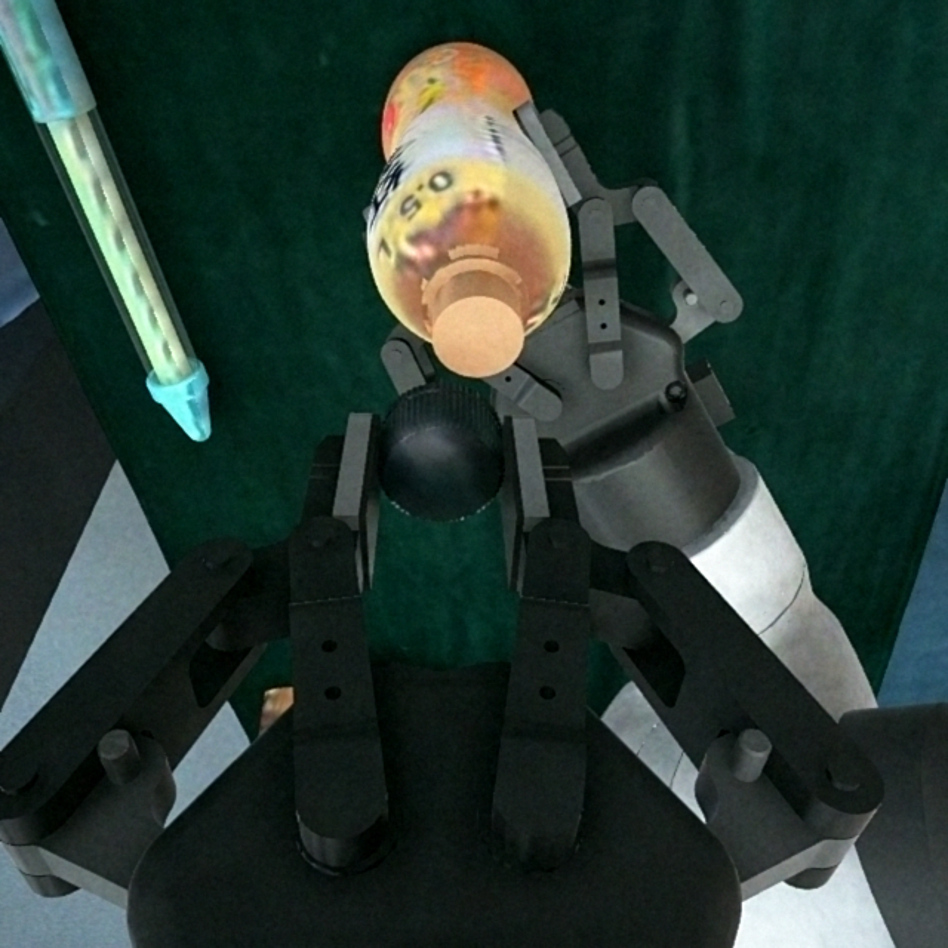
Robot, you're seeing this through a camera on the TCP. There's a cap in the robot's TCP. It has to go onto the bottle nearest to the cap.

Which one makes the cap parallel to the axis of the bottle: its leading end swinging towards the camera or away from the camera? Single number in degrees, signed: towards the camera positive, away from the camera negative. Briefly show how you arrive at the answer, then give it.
If it were straight, the cap would be seen about 37° from end-on
It's seen about 33° from end-on
Its rear end leans 37 - 33 = 4° towards the camera, so its leading end points away from the camera
Final answer: 4
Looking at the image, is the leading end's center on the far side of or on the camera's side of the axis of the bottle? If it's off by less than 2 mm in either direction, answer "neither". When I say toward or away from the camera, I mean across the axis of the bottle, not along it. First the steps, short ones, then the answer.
Leading end at (441, 435), bottle at (478, 338)
Gap along the axis ≈ 33.3 mm
Pushed straight on, it lands at (440, 362)
Its miss has a component of 22.2 px away from the camera
Scale that way ≈ 3.19 px/mm
Offset = 22.2 / 3.19 = 7.0 mm
Final answer: Far side
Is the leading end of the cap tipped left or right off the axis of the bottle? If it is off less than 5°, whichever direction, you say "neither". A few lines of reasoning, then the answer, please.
Leading end at (441, 435)
10 mm back along its center line: (441, 458)
If it were straight, that would be at (441, 461)
The difference has a component of 0.2 px left
At about 4.28 px/mm, that's 0.2 / 4.28 = 0.0 mm
Its rear end leans asin(0.0 / 10) = 0° that way
Final answer: neither
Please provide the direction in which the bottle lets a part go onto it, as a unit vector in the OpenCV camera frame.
[-0.04, -0.64, 0.77]
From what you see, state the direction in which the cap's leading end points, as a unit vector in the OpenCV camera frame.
[-0.03, -0.58, 0.82]
